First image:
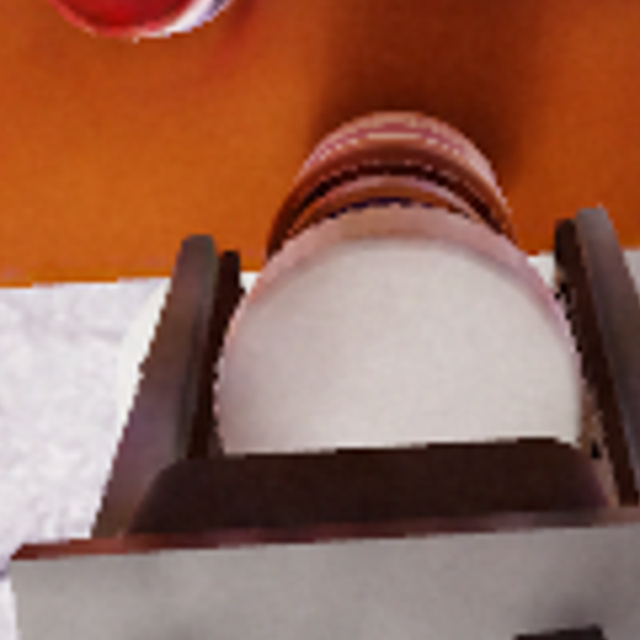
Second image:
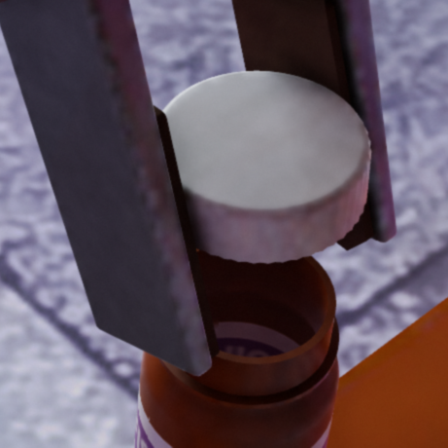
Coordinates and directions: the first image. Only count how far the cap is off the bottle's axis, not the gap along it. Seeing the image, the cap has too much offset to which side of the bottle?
The right
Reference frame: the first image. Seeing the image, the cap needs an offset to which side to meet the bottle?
The left
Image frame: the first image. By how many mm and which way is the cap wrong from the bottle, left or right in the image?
1.6 mm right
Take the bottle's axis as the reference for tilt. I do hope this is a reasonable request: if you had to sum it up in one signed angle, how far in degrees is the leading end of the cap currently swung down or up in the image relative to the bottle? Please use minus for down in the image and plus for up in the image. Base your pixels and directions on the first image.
+5°
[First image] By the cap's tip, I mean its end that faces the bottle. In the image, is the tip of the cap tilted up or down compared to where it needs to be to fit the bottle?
up
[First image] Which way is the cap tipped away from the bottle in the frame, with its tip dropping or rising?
rising
